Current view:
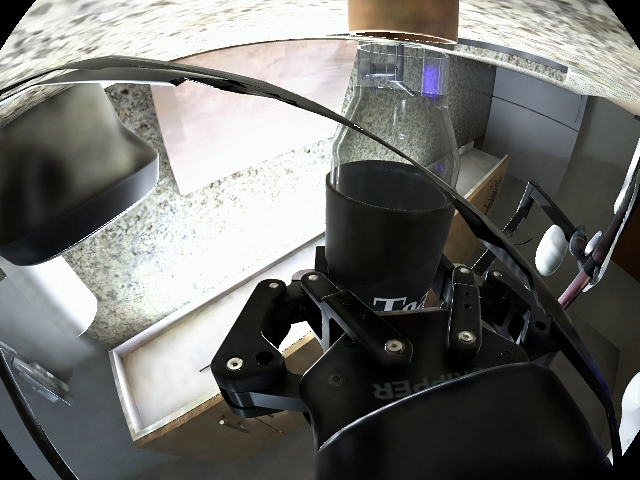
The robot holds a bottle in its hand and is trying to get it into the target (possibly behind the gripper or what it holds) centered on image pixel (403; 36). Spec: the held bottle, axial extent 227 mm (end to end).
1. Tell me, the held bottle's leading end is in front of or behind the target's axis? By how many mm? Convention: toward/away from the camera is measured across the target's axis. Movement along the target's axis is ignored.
Unclear from this view: somewhere between 5.0 mm in front and 25.0 mm behind. I'd look again from closer, or from another side.
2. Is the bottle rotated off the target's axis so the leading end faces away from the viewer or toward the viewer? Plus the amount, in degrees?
Away, 7°
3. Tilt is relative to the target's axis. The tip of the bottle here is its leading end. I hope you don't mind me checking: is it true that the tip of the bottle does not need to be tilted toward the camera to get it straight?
No
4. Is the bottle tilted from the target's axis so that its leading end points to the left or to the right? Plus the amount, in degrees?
0°
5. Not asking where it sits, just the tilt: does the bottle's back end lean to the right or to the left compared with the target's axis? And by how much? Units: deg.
0°
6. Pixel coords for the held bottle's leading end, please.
(402,51)
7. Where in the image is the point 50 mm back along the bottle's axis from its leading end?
(395,155)
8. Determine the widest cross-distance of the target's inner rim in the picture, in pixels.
98 px
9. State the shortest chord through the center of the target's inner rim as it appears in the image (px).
6 px
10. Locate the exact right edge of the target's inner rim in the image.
(451,43)
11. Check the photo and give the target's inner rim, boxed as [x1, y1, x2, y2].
[354, 31, 452, 43]
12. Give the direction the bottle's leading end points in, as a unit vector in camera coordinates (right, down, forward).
[-0.01, -0.82, -0.58]
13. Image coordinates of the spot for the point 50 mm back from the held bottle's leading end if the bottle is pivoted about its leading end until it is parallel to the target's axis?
(396,151)
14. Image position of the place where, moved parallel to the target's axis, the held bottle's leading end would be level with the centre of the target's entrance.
(403,36)
